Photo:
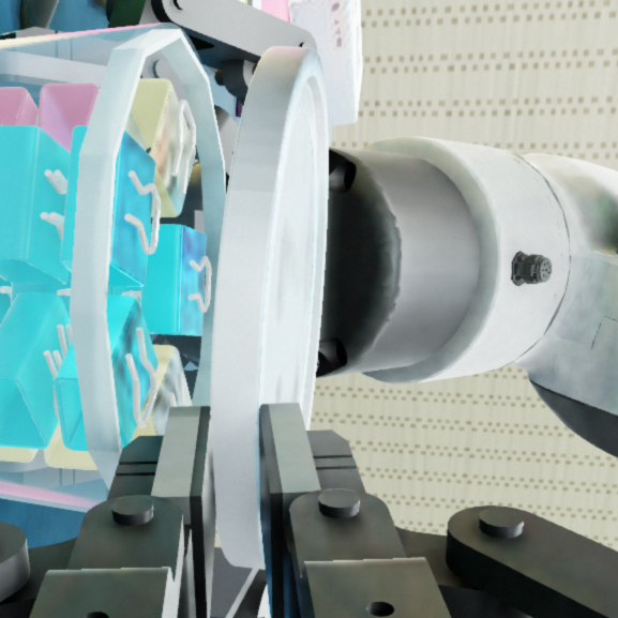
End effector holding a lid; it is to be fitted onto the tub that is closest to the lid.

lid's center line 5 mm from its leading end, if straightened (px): (285, 314)
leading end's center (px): (262, 313)
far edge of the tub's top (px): (231, 287)
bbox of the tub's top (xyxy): [103, 30, 231, 515]
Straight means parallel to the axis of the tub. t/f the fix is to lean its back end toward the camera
true
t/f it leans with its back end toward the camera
false
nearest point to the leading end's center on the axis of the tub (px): (257, 285)
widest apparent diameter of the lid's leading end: 521 px
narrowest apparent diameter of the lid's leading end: 78 px
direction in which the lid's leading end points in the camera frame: [-0.98, -0.09, 0.15]
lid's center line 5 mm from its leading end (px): (285, 315)
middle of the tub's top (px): (182, 282)
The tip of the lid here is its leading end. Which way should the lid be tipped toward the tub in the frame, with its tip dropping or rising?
dropping
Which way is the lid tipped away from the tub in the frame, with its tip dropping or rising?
rising
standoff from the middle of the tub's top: 15.7 mm
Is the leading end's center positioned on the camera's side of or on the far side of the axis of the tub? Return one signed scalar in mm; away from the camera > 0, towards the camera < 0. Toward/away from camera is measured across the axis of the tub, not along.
6.5
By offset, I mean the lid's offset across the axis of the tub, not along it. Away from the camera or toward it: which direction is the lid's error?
Away from the camera.
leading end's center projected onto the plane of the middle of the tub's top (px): (189, 310)
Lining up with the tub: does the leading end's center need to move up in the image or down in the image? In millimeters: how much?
up, 5.8 mm
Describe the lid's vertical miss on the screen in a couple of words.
Too far down
